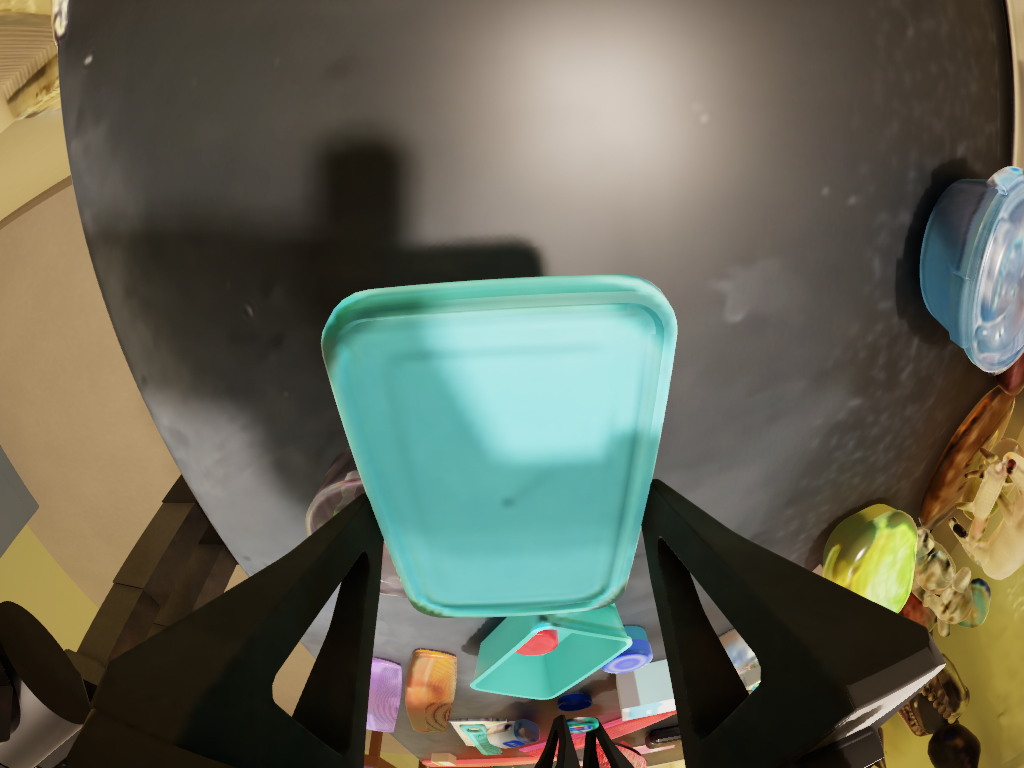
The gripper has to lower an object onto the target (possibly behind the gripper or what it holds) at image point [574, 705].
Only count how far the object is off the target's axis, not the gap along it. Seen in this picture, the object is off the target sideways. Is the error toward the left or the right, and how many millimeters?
Toward the right, 2.2 mm
